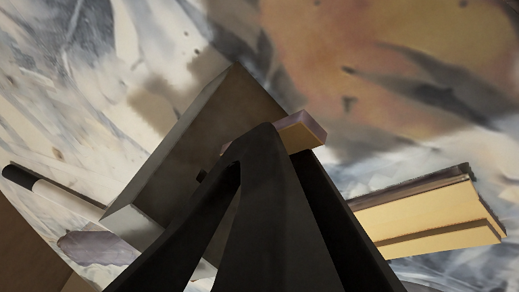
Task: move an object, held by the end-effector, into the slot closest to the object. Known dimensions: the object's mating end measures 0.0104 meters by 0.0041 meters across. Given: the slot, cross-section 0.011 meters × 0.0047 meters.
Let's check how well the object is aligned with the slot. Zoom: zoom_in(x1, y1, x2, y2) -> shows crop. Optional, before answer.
zoom_in(170, 70, 360, 260)
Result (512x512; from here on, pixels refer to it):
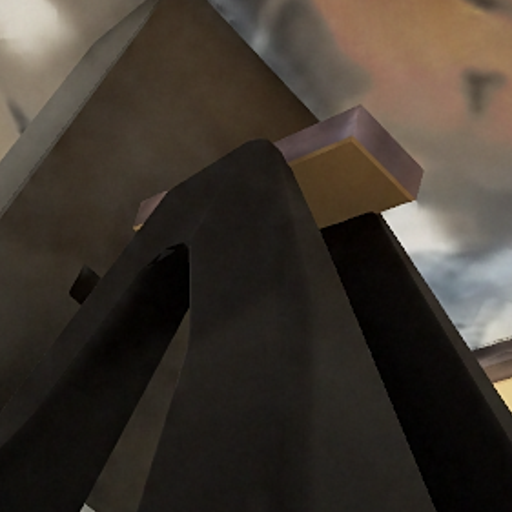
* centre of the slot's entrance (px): (110, 308)
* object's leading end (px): (160, 241)
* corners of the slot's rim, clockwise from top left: (84, 263), (151, 322), (135, 352), (66, 292)
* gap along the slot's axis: 4 mm
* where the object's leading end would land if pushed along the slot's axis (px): (141, 252)
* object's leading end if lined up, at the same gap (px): (129, 298)

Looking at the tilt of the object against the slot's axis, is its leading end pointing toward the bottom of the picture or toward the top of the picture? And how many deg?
5 degrees up

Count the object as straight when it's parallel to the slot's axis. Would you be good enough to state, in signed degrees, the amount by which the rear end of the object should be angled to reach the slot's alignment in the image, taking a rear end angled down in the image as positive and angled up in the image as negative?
-5°

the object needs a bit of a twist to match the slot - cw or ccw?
cw

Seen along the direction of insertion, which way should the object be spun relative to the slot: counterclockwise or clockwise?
It should be spun clockwise.

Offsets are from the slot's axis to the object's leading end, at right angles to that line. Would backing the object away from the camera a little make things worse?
Yes

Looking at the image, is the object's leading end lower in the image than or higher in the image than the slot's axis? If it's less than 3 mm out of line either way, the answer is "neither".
higher

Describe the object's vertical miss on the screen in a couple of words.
Too far up
